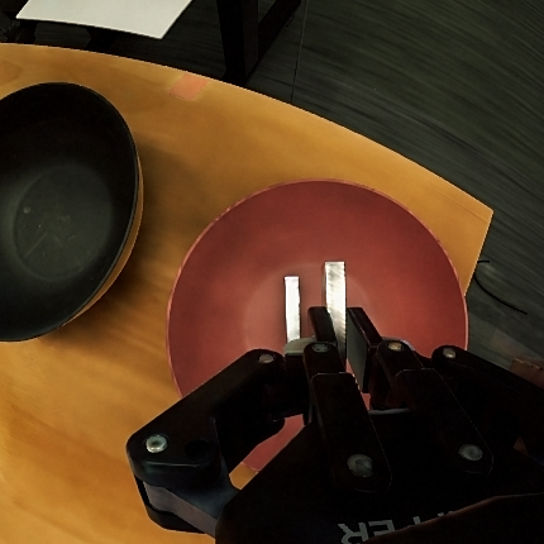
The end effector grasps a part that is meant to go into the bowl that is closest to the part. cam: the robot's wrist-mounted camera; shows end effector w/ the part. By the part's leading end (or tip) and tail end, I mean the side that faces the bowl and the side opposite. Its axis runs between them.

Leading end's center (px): (331, 326)
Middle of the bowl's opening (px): (326, 335)
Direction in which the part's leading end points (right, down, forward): [0.01, -0.11, 0.99]
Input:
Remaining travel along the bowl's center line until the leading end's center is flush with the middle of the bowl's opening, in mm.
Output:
Hard to tell from nearly end-on: probably 16 to 37 mm. A look from the side would settle it.
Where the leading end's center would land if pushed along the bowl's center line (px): (323, 323)
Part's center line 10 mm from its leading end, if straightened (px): (335, 327)
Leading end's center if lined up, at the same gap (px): (334, 339)
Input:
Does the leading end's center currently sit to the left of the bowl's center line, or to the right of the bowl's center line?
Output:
Left
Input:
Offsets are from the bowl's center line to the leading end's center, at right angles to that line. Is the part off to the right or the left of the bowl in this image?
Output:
The left
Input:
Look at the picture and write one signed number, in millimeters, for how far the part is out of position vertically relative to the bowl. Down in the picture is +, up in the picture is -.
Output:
-6 mm
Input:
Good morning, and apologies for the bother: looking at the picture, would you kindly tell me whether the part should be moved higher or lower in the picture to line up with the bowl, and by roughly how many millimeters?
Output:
Lower, by 6 mm
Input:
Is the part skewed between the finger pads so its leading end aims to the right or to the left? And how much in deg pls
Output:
0 degrees
